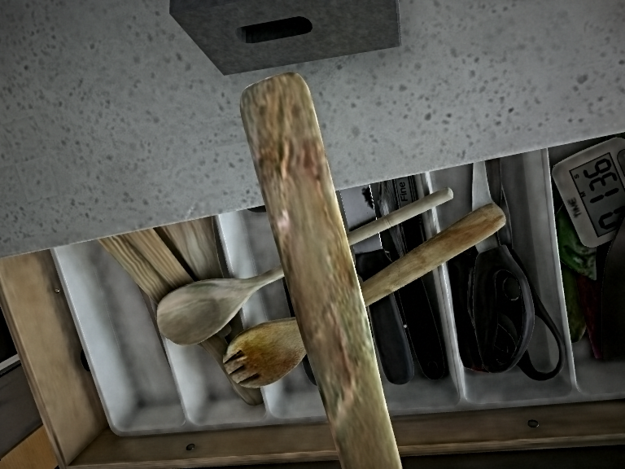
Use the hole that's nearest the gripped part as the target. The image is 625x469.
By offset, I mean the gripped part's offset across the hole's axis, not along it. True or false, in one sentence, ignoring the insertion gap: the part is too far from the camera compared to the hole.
False, it is not too far from the camera.
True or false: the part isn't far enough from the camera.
True
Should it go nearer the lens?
No
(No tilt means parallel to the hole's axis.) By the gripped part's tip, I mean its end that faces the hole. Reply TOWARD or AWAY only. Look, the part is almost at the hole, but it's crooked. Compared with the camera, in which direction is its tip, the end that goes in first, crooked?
TOWARD
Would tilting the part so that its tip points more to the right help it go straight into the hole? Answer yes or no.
yes
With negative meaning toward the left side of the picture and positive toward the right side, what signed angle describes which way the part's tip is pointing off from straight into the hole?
-14°
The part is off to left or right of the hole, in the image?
Left
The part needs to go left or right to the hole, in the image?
Right
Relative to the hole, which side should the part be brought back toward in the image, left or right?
Right
